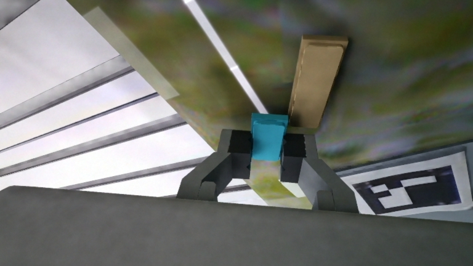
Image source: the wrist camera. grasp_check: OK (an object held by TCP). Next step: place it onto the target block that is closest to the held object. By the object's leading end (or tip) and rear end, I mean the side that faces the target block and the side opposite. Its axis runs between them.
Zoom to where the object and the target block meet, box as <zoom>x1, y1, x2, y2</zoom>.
<zoom>150, 0, 380, 230</zoom>
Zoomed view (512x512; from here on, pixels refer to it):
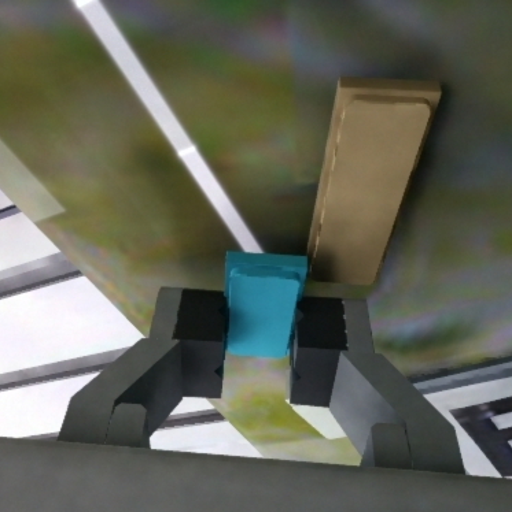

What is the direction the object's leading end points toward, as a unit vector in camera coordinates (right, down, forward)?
[0.10, -0.80, 0.60]

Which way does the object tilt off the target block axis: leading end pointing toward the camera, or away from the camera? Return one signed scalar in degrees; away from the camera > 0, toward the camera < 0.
-1

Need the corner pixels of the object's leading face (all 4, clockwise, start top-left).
(226, 250), (307, 255), (290, 343), (223, 338)

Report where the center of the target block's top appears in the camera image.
(361, 207)

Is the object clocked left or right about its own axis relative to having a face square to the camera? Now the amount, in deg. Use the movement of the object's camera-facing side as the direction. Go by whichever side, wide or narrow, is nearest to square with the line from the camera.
right, 2 degrees

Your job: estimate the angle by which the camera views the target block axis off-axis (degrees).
45 degrees

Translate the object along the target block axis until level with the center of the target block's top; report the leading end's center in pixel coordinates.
(262, 286)

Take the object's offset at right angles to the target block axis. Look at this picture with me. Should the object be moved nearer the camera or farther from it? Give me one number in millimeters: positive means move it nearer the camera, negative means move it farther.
+23.4 mm

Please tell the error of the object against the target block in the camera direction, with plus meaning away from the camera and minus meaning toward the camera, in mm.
+23.4 mm

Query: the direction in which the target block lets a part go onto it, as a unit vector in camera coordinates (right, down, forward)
[0.12, -0.79, 0.60]

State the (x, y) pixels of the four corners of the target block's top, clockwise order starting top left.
(344, 99), (435, 104), (374, 287), (308, 282)

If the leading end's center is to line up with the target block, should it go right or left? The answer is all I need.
right

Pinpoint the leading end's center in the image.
(261, 301)

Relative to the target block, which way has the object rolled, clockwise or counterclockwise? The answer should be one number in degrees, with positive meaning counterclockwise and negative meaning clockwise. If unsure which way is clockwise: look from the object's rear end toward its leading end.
0
